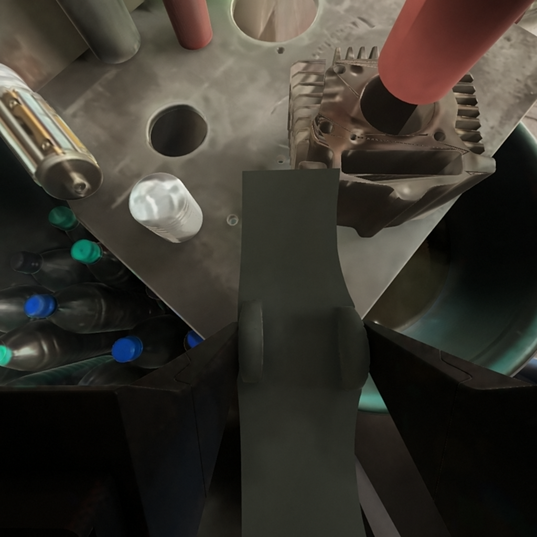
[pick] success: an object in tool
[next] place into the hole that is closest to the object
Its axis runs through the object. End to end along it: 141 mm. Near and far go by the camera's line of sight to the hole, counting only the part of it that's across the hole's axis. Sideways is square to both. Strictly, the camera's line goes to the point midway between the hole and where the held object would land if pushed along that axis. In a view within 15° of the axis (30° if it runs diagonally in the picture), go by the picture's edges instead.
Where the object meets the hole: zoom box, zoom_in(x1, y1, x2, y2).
zoom_in(290, 0, 490, 200)
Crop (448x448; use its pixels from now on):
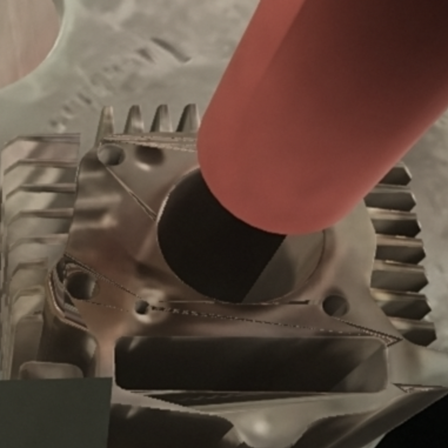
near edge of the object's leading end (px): x=244, y=221
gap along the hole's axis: 18.1 mm
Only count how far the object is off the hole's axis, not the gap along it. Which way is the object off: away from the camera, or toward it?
away
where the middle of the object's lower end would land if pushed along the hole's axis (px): x=248, y=215
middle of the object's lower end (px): x=283, y=153
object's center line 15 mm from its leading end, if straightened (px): x=320, y=89
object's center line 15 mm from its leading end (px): x=325, y=92
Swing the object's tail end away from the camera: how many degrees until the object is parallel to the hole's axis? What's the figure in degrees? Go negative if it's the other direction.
1
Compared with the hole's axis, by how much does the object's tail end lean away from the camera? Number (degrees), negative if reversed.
-1
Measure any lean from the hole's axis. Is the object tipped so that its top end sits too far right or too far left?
right
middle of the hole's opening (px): x=240, y=230
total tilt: 6 deg
